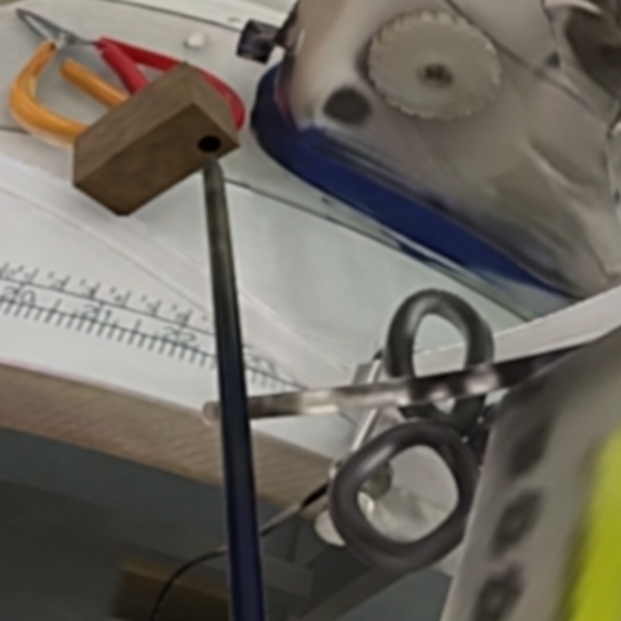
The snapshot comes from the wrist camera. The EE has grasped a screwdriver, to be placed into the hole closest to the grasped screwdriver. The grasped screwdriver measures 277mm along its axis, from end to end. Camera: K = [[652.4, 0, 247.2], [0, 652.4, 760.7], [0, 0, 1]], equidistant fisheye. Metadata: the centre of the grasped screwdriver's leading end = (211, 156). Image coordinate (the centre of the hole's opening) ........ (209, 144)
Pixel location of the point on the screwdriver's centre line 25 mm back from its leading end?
(213, 194)
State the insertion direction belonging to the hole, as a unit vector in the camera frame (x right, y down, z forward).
[-0.13, -0.99, 0.05]
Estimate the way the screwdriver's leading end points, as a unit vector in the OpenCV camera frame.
[-0.06, -0.99, 0.15]
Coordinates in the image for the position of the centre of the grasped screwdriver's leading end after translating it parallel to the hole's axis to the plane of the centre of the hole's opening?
(210, 152)
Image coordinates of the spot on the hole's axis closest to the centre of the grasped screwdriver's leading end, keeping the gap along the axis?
(210, 148)
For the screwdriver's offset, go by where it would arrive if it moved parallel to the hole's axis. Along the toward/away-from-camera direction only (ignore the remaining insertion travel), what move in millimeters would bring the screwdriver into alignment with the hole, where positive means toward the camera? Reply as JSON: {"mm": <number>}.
{"mm": 3.5}
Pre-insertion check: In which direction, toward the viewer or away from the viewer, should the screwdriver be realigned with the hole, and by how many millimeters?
Toward the viewer, 3.5 mm
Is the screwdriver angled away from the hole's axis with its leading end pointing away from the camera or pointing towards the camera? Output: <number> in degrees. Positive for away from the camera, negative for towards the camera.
6
